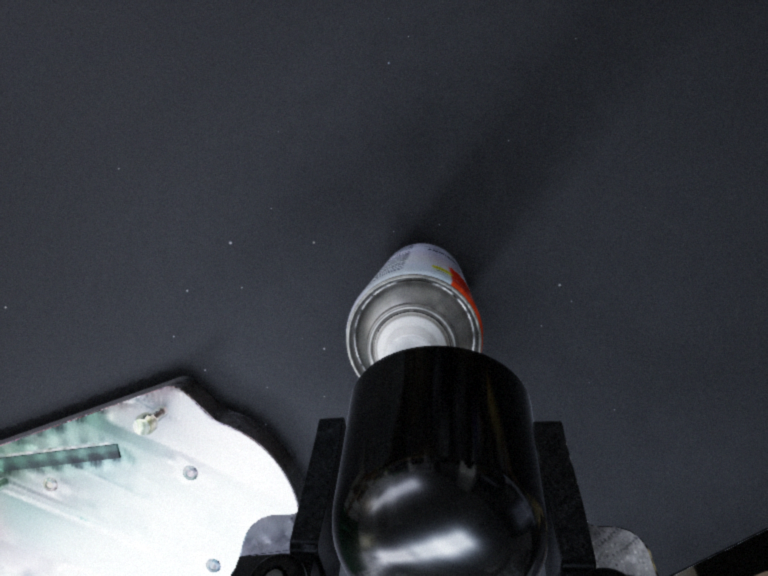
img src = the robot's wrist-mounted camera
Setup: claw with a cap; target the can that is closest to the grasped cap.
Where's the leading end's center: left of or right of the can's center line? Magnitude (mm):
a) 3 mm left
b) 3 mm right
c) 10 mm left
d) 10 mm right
d
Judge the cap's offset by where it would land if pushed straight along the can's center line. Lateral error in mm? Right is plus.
10 mm
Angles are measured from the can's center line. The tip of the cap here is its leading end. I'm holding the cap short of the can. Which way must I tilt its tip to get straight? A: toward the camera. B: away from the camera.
B
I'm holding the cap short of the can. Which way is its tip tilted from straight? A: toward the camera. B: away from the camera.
A
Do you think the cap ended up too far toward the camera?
No
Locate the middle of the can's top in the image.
(410, 360)
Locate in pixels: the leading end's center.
(439, 411)
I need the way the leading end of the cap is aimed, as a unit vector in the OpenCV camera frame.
[0.10, -0.58, 0.81]
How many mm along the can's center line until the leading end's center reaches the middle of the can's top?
16 mm
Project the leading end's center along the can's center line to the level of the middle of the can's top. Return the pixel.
(438, 392)
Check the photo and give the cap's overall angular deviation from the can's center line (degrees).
26
